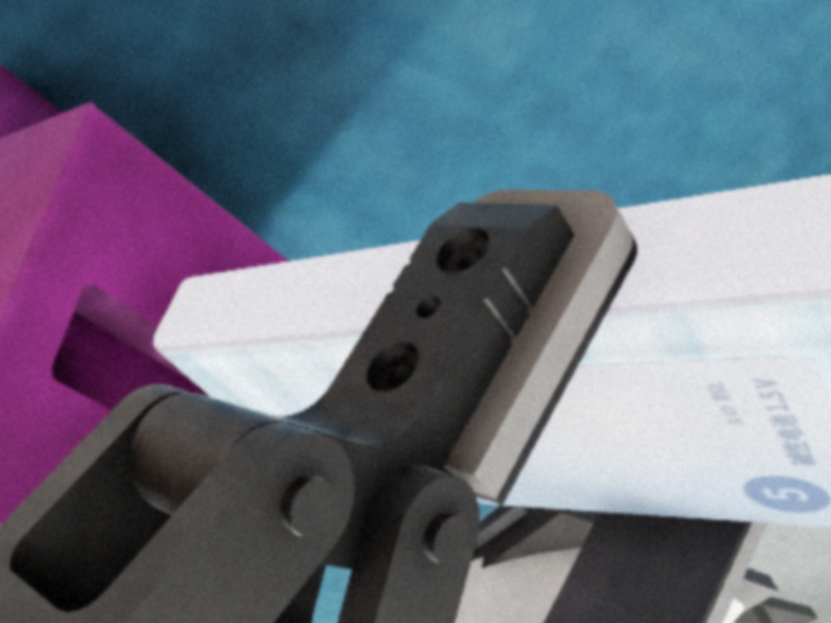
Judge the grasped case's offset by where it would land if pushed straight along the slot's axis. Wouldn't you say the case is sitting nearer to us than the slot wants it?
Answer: No
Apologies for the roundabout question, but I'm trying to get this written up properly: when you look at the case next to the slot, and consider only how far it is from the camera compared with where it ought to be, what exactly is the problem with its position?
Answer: It's too far from the camera
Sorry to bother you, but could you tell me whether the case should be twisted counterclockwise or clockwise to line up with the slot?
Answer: Counterclockwise
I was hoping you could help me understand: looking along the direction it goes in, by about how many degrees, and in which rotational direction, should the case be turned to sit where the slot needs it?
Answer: 9° counterclockwise
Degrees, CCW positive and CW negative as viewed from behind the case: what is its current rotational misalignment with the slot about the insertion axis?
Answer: -9°
